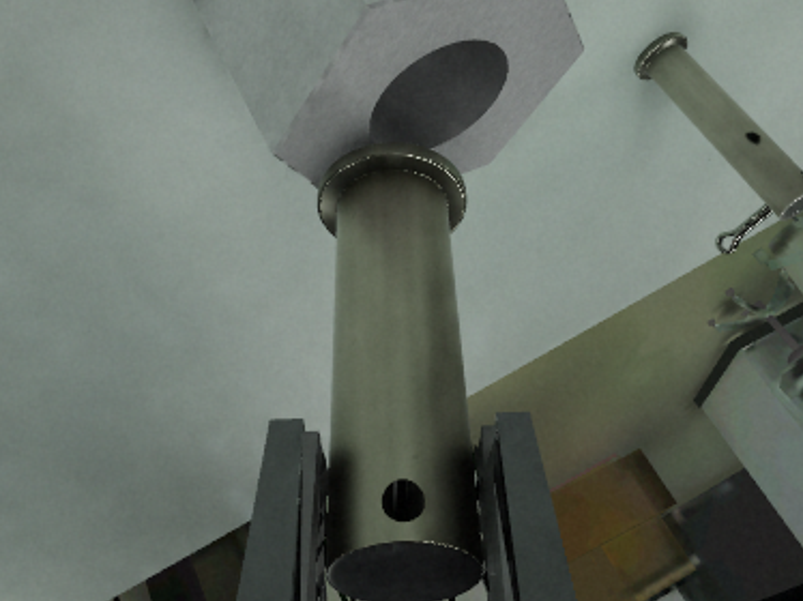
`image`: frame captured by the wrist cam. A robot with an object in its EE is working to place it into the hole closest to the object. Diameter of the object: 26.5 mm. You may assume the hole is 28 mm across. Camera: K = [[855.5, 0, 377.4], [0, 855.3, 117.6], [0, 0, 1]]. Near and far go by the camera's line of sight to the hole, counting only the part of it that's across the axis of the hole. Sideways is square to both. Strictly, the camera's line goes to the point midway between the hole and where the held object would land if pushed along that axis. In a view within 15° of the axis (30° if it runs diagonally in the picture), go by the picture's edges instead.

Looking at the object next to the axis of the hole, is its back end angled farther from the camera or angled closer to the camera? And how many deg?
20° closer
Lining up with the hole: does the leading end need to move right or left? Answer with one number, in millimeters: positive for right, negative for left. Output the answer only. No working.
16.5
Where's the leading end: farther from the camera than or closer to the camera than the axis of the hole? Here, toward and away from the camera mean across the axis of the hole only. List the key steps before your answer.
Leading end at (391, 194), hole at (440, 99)
Gap along the axis ≈ 7.2 mm
Pushed straight in, it lands at (373, 164)
Its miss has a component of 18.9 px farther from the camera
Scale that way ≈ 2.93 px/mm
Offset = 18.9 / 2.93 = 6.5 mm
Answer: Farther
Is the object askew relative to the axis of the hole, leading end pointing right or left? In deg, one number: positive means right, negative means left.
19
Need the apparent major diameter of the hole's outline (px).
158
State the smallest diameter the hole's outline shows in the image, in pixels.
85
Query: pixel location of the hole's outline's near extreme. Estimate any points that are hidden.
(418, 58)
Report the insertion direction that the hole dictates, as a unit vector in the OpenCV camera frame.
[-0.44, -0.70, 0.56]
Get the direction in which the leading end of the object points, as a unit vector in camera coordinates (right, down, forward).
[-0.01, -0.66, 0.76]
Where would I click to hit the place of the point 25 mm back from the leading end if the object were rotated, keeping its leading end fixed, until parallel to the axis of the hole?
(460, 309)
